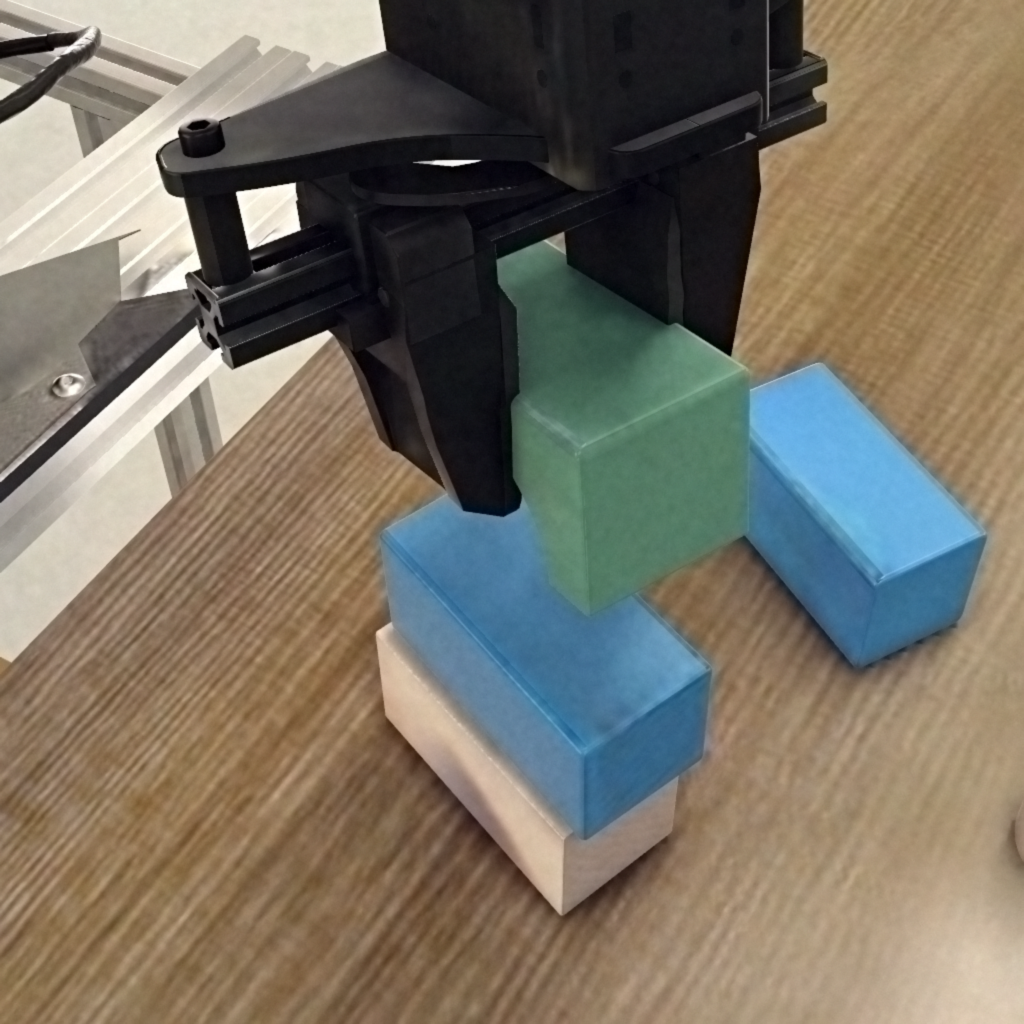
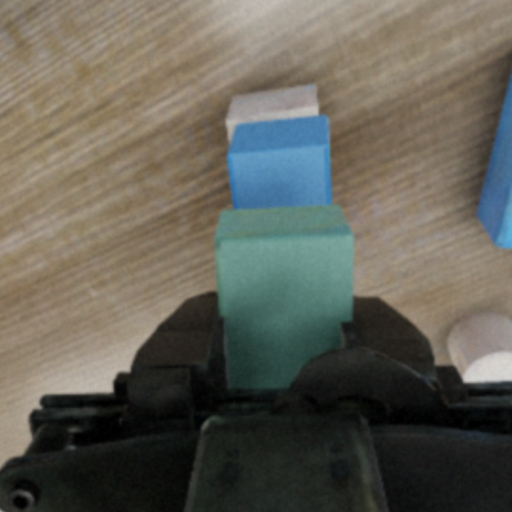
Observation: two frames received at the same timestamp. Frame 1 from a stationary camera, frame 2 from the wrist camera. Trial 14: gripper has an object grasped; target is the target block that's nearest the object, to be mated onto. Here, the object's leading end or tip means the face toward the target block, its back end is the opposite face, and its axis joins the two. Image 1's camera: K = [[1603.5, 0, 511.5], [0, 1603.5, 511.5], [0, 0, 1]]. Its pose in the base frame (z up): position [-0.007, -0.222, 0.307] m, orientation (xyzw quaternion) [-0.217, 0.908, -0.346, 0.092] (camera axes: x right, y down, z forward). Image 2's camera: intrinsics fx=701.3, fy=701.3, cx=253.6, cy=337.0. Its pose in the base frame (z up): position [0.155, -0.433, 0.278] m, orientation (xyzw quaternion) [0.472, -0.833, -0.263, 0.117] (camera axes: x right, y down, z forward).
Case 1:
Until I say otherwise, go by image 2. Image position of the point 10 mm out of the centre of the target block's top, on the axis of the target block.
(285, 263)
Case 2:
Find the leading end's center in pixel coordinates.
(283, 320)
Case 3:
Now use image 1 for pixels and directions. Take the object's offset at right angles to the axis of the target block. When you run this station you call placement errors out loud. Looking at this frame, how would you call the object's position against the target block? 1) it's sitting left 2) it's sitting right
2
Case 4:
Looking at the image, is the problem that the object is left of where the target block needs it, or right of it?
It's right of it.
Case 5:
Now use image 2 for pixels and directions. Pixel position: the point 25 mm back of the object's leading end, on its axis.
(283, 358)
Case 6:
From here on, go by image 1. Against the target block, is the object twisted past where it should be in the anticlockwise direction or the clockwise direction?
clockwise
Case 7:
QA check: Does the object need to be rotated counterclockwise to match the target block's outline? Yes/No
Yes
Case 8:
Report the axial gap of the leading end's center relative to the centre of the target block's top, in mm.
34 mm
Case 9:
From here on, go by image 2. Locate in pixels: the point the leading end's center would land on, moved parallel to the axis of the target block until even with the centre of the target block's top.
(285, 261)
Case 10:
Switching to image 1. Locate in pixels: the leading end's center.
(554, 480)
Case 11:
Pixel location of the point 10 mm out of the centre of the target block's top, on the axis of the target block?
(539, 559)
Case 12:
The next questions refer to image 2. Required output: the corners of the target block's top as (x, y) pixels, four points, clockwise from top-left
(224, 152), (330, 144), (338, 331), (248, 336)
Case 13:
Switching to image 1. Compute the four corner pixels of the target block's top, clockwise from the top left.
(373, 529), (503, 459), (719, 667), (582, 756)
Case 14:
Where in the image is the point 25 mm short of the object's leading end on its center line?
(540, 348)
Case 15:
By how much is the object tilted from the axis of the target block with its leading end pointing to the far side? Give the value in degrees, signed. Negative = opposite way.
-10
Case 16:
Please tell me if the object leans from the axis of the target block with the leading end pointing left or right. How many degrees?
Right, 5°
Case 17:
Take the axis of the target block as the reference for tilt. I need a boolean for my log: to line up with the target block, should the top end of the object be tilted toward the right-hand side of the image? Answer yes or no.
yes
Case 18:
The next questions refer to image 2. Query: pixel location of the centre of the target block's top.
(285, 248)
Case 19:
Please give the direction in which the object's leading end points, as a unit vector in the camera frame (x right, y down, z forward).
[0.04, -0.38, 0.92]
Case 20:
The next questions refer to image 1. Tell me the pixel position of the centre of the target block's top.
(539, 595)
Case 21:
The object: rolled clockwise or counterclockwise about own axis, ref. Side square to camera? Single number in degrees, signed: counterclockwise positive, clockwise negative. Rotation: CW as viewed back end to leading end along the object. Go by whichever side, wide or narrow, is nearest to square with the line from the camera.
31
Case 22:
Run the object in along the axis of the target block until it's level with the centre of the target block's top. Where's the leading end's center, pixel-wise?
(553, 612)
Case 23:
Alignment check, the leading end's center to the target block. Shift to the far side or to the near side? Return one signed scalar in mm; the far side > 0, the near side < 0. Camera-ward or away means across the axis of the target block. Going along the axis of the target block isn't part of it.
4
